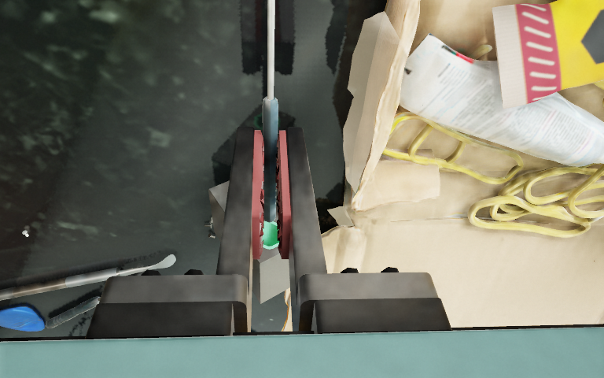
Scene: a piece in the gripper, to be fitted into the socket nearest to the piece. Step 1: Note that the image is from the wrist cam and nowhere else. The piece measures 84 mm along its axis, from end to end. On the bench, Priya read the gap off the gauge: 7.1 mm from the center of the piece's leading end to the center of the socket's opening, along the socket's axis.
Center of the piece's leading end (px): (269, 219)
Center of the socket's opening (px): (269, 234)

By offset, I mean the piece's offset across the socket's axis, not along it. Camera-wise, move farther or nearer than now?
Nearer

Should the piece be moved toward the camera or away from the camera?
toward the camera

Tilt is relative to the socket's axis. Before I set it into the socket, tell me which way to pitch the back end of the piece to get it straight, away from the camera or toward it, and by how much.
Toward the camera by 5°

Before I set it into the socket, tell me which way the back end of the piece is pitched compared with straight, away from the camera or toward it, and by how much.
Away from the camera by 5°

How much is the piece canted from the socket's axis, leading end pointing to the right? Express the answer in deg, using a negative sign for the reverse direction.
0
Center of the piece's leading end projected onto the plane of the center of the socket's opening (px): (269, 231)
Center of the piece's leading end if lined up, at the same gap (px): (269, 222)
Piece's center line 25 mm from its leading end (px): (270, 168)
